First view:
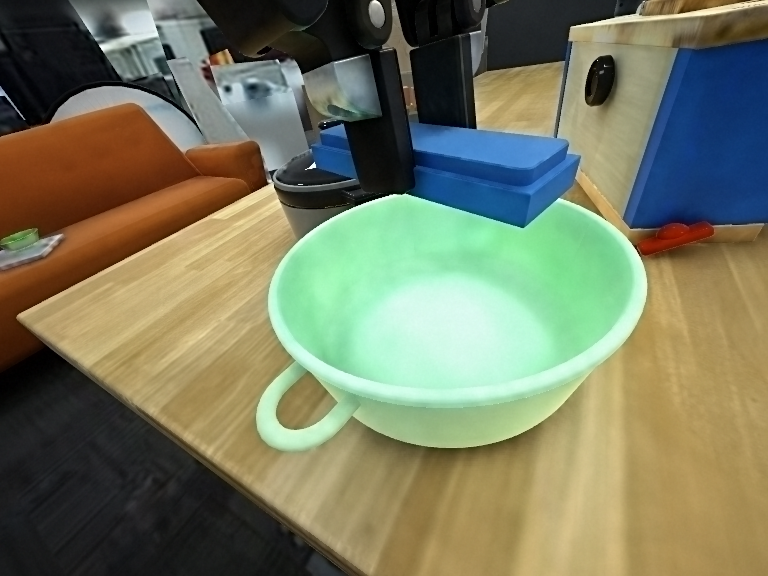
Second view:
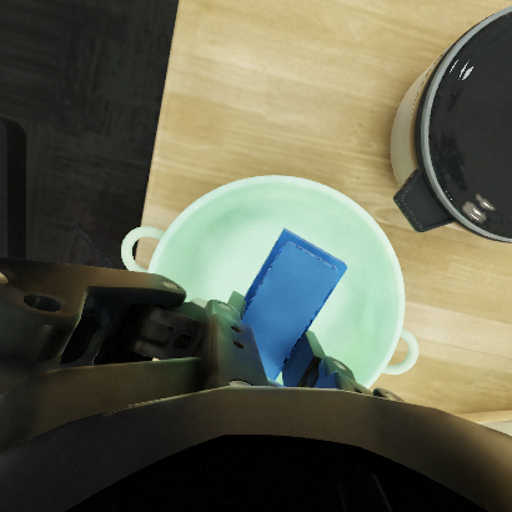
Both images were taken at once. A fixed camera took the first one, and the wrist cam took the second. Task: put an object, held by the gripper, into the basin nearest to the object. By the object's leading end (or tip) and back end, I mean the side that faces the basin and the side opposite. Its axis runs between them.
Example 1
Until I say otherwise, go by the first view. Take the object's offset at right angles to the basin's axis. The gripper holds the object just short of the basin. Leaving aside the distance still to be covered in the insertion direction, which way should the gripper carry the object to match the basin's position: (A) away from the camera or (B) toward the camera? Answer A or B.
A
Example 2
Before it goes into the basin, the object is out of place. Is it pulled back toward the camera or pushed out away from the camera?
Pulled back
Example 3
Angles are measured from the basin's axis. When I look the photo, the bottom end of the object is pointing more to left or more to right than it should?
left
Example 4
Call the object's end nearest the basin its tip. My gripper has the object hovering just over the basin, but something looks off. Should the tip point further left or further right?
Further right.
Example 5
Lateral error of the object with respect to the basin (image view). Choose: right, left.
Left
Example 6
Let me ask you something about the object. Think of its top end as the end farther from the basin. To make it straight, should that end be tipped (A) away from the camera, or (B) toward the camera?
A
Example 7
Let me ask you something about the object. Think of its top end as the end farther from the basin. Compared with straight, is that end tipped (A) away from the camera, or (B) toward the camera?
B
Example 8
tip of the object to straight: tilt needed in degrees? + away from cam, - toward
-2°
